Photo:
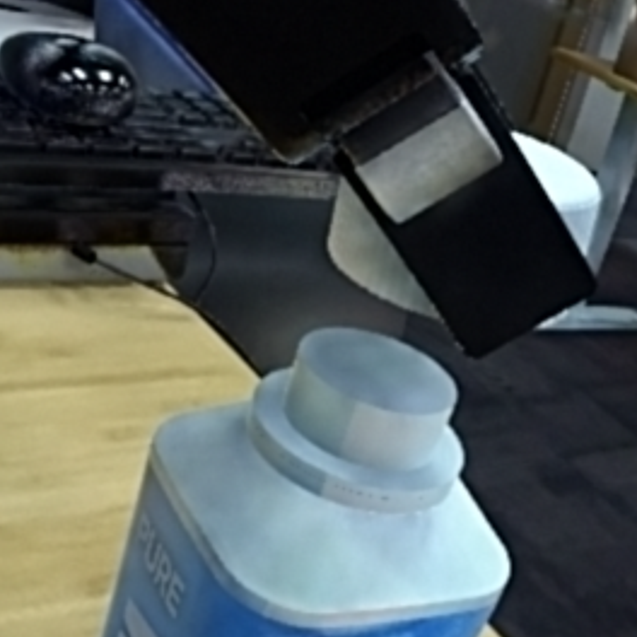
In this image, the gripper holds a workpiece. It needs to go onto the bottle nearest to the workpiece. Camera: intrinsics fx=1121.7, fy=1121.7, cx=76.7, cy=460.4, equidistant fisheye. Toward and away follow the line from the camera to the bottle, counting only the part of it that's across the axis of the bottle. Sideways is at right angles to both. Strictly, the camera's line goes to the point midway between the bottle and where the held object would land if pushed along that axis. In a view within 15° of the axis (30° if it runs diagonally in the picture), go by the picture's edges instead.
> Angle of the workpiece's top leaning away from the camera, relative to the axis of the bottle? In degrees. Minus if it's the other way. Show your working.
If it were straight, the workpiece would be seen about 71° from end-on
It's seen about 68° from end-on
Its top leans 71 - 68 = 3° towards the camera, so its leading end points away from the camera
Answer: -3

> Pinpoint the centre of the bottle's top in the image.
(379, 369)

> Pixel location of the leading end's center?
(450, 270)

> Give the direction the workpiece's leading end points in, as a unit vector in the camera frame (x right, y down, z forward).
[-0.08, 0.82, 0.57]

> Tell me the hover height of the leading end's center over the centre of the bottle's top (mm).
20.3

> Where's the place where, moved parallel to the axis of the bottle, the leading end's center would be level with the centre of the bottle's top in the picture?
(411, 377)
